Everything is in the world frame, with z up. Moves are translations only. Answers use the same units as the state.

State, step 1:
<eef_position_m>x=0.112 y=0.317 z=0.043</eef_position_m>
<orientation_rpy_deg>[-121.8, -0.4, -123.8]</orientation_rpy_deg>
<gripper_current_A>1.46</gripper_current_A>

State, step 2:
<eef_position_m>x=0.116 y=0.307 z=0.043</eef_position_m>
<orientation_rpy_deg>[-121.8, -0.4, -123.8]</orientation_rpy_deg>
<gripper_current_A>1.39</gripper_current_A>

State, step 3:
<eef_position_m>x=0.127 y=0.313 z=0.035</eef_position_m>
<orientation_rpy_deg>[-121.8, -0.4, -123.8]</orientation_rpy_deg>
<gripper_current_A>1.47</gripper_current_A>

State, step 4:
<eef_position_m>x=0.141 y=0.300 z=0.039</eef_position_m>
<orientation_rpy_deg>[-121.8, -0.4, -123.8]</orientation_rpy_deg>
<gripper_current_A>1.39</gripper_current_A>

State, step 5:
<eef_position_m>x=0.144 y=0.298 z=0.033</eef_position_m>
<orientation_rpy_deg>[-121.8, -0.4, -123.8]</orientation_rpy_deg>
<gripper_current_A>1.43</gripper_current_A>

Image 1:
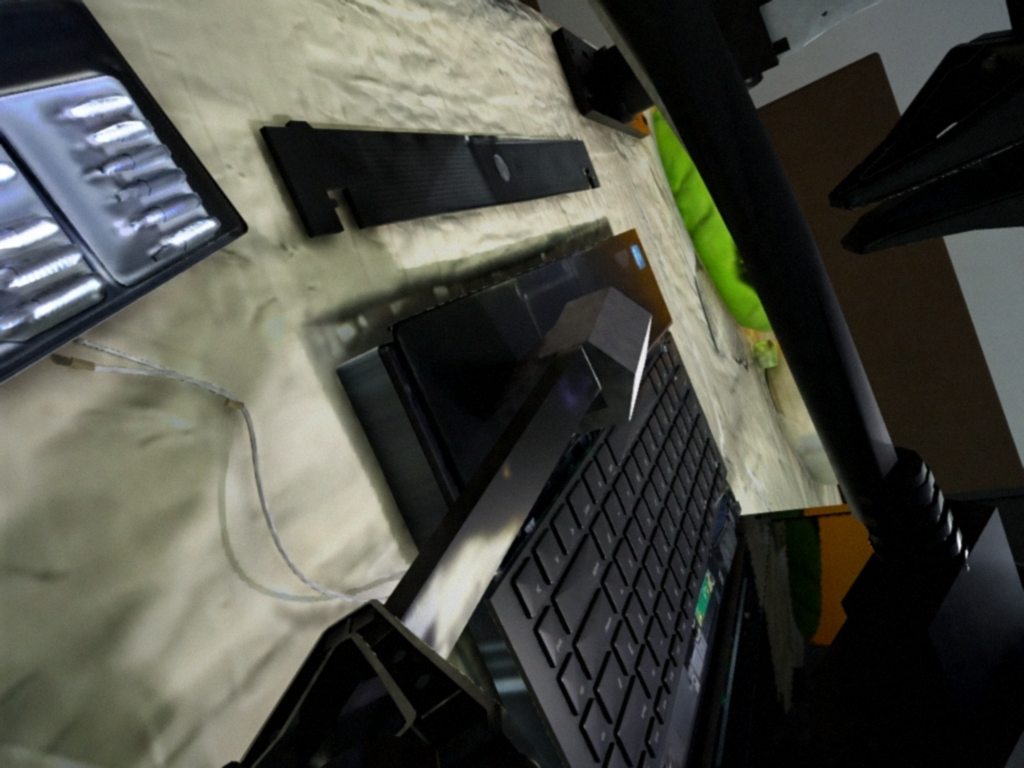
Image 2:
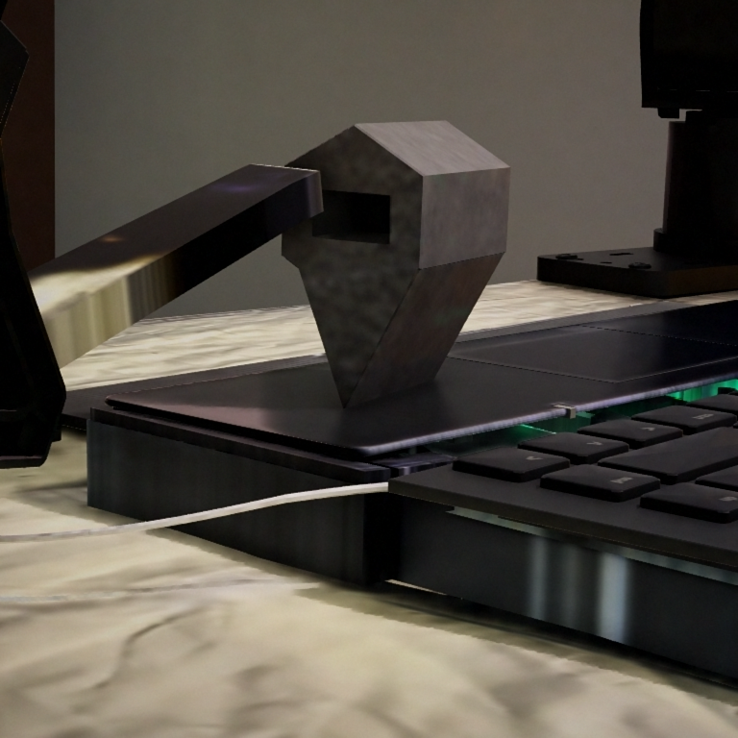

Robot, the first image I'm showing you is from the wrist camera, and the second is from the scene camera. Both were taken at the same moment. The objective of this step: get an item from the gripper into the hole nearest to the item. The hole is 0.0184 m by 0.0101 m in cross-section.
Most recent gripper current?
1.43 A
